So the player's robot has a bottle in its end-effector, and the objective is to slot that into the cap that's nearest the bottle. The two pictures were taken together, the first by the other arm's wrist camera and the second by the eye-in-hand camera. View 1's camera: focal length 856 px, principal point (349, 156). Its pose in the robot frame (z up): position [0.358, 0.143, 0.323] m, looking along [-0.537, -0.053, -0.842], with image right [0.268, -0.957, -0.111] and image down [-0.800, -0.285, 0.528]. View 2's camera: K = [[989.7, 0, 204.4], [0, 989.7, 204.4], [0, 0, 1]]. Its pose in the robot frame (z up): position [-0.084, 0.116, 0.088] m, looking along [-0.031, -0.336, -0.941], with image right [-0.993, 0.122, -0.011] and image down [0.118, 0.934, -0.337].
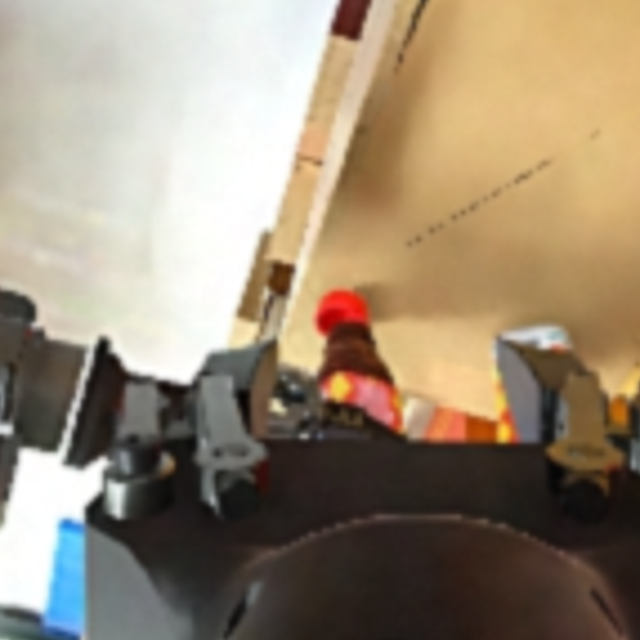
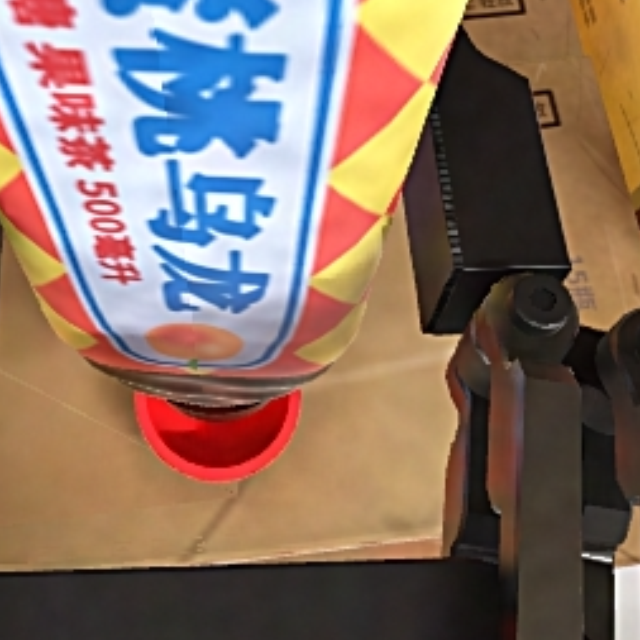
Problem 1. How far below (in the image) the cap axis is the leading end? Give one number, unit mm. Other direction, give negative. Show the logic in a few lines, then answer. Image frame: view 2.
Leading end at (217, 351), cap at (217, 394)
Gap along the axis ≈ 8.5 mm
Pushed straight in, it lands at (217, 358)
Its miss has a component of 36.0 px up in the image
Scale that way ≈ 4.16 px/mm
Offset = 36.0 / 4.16 = 8.7 mm
Answer: -8.7

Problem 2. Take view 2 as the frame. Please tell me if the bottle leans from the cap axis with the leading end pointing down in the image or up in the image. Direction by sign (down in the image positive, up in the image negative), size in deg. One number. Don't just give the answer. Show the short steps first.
Leading end at (217, 351)
50 mm back along its center line: (211, 260)
If it were straight, that would be at (218, 298)
The difference has a component of 38.7 px up in the image
At about 5.14 px/mm, that's 38.7 / 5.14 = 7.5 mm
Its rear end leans asin(7.5 / 50) = 9° that way, so its leading end points down in the image
Answer: 9

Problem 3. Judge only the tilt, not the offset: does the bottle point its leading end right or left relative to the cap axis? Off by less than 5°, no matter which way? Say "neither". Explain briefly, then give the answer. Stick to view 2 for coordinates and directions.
Leading end at (217, 351)
50 mm back along its center line: (211, 260)
If it were straight, that would be at (218, 298)
The difference has a component of 6.3 px left
At about 5.32 px/mm, that's 6.3 / 5.32 = 1.2 mm
Its rear end leans asin(1.2 / 50) = 1° that way, so its leading end points right
Answer: neither
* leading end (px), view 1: (350, 336)
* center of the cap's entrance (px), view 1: (340, 324)
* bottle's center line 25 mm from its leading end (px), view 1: (351, 361)
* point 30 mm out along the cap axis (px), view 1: (335, 352)
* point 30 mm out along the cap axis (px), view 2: (218, 371)
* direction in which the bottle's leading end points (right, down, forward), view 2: [0.03, 0.47, 0.88]
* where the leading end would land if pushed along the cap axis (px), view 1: (351, 328)

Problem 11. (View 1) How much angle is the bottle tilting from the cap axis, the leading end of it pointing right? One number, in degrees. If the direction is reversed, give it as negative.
-9

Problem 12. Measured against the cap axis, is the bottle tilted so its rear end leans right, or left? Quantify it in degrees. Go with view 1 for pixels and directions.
9° right
